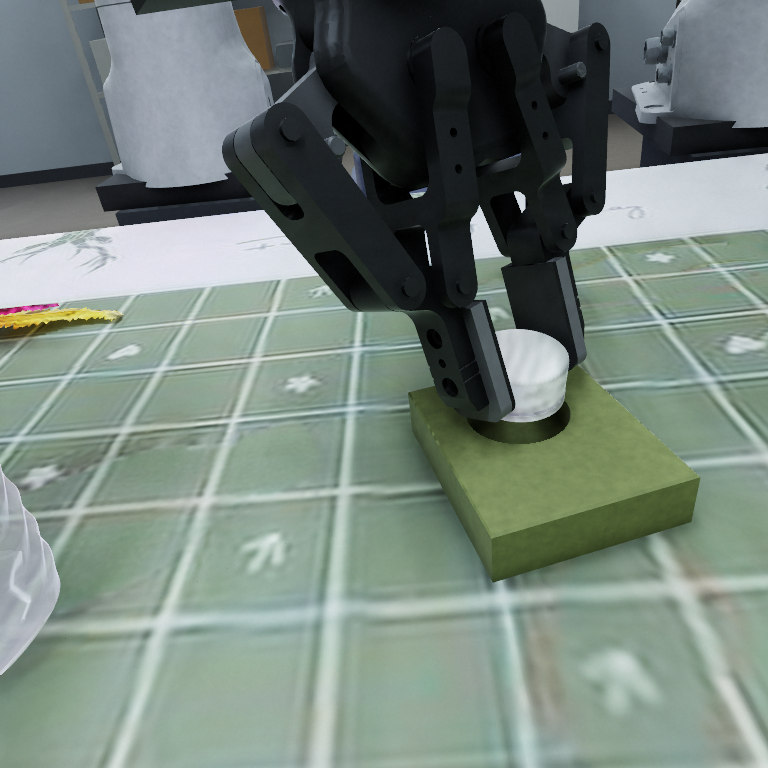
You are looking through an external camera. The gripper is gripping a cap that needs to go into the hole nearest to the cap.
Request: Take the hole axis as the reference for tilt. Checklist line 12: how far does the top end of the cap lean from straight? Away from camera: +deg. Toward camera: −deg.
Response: -3.6°
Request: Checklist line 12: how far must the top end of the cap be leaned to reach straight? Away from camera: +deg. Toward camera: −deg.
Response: 3.6°
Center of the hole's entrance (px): (517, 412)
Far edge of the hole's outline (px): (517, 383)
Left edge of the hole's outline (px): (465, 411)
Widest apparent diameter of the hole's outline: 105 px
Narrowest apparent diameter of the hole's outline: 60 px
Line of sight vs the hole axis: 54.1°
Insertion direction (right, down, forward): [0.11, 0.84, 0.54]
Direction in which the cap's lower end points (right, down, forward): [0.06, 0.80, 0.60]
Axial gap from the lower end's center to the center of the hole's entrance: 8.2 mm
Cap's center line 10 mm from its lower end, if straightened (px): (516, 367)
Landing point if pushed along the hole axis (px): (516, 412)
